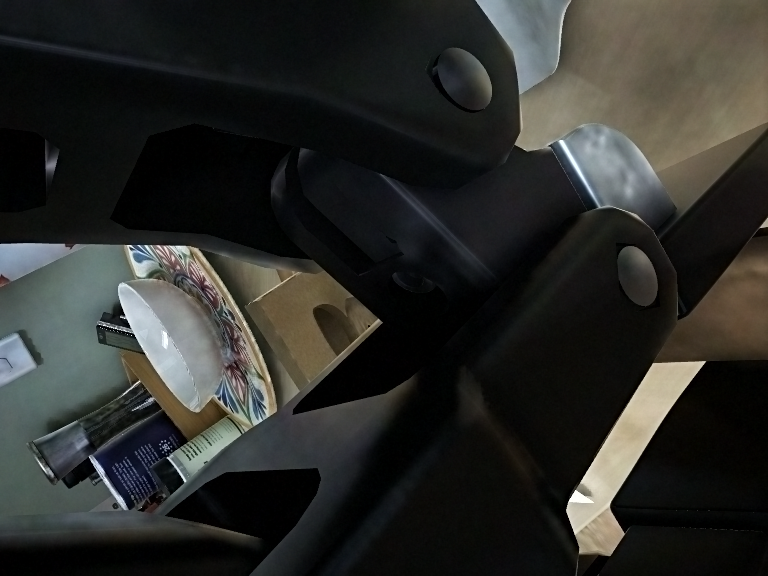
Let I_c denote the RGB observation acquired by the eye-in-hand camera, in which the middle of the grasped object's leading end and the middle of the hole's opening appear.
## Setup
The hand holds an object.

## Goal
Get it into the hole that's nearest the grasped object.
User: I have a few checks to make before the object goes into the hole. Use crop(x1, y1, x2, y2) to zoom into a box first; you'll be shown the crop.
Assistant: crop(280, 280, 400, 400)
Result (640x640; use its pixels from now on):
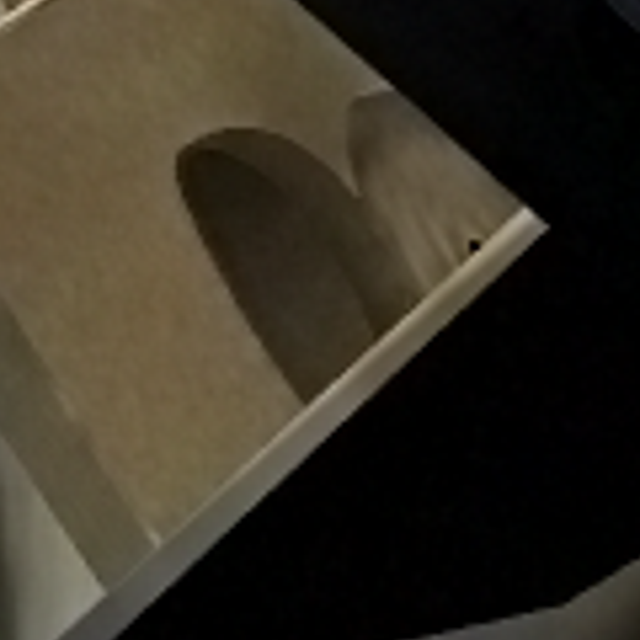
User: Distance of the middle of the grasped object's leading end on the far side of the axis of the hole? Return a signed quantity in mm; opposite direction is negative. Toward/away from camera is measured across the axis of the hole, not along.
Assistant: -1.5
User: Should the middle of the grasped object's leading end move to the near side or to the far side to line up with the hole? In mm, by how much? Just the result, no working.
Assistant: 1.5 mm to the far side
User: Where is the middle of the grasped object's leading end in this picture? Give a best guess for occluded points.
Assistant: (454, 242)
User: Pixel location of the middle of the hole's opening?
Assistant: (323, 289)
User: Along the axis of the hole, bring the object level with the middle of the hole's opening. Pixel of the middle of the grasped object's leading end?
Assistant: (304, 283)
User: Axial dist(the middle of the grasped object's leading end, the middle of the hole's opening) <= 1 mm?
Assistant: No
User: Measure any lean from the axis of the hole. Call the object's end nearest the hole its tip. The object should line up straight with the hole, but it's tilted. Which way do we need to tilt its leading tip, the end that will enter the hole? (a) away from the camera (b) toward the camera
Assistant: b
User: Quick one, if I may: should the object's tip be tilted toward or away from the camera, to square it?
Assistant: Toward
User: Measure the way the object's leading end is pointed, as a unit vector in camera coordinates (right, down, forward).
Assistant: [-0.31, 0.08, 0.95]
